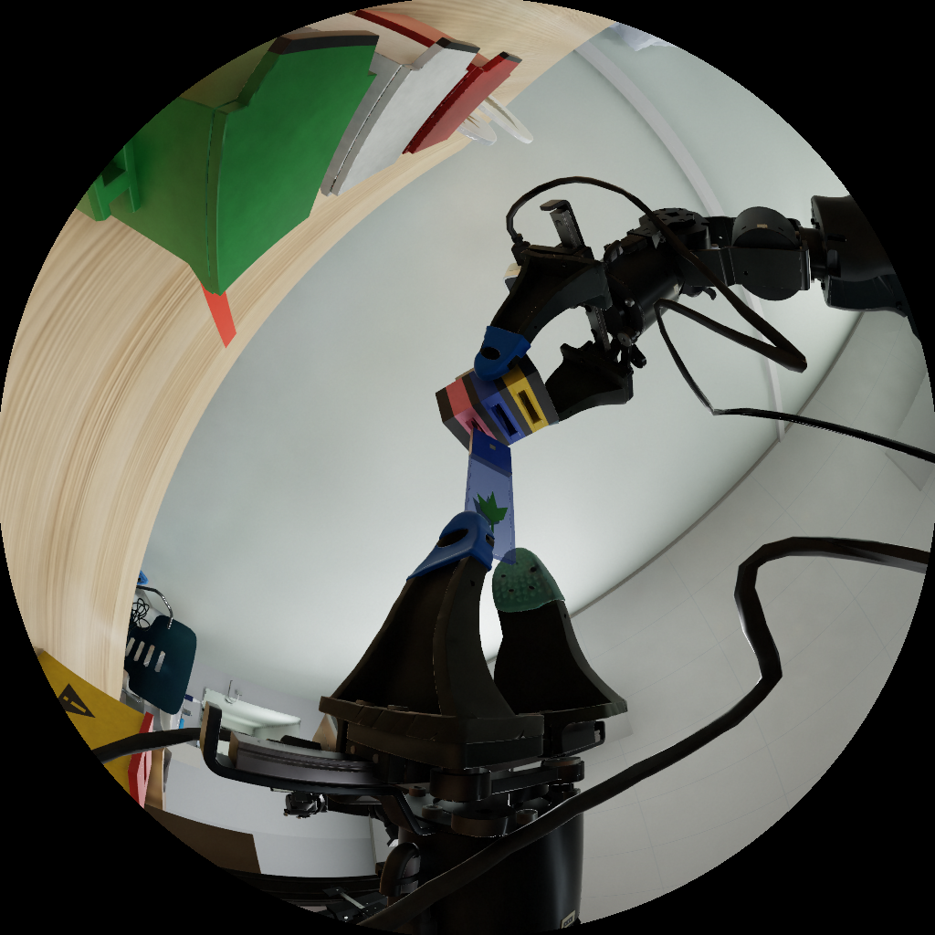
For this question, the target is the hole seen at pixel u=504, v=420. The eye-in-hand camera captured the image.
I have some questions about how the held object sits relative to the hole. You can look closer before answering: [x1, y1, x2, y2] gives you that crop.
[430, 380, 600, 550]
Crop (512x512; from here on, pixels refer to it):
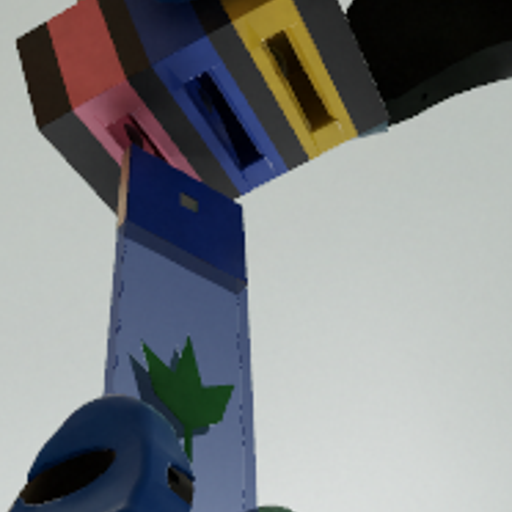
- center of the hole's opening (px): (225, 122)
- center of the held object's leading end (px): (184, 180)
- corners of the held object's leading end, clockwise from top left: (131, 142), (243, 205), (233, 216), (121, 154)
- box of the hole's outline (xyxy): [186, 76, 261, 164]
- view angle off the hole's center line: 47 degrees
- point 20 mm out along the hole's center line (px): (259, 199)
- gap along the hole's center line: 5.5 mm
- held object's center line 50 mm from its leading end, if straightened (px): (266, 403)
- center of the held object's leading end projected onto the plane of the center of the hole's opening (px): (176, 159)
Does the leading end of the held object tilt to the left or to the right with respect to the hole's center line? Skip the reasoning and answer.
right
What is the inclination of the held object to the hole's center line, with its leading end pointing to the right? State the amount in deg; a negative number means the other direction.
12
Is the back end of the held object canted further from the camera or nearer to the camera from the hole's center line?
nearer
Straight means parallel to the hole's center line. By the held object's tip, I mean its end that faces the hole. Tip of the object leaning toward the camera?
No
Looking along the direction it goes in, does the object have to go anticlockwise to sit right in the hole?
No
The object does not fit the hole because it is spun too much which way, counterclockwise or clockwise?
counterclockwise
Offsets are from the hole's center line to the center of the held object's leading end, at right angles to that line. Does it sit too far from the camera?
Yes.
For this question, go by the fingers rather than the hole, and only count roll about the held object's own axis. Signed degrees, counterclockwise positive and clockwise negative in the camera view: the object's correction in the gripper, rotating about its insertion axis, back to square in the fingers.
-14°
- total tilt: 18 degrees
